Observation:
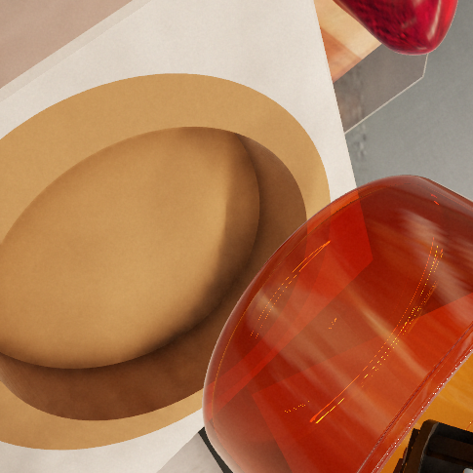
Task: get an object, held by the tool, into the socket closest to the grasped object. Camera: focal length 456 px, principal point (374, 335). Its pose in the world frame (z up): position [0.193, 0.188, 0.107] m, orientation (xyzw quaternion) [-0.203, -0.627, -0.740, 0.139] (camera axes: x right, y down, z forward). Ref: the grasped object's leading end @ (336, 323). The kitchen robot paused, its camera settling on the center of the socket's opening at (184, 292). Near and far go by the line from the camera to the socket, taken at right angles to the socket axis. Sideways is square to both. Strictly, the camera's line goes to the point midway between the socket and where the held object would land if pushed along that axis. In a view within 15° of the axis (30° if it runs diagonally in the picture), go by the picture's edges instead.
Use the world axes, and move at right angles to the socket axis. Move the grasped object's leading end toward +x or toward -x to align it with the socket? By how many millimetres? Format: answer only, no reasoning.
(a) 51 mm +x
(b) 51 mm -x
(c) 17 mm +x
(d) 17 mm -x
c
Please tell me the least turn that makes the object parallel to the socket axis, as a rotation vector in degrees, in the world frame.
[0, 0, 0]
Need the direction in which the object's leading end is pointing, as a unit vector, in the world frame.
[0.43, 0.43, -0.80]
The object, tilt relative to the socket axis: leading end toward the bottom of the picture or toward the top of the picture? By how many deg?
0°
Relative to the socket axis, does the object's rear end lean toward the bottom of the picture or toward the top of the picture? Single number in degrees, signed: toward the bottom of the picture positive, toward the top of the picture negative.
0
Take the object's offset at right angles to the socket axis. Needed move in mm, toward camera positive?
8 mm
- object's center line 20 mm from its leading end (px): (398, 372)
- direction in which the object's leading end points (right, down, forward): [-0.73, -0.57, 0.37]
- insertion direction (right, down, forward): [-0.73, -0.58, 0.37]
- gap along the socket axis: 33 mm
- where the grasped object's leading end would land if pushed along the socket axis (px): (252, 254)
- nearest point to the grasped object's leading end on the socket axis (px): (269, 373)
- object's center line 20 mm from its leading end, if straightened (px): (397, 372)
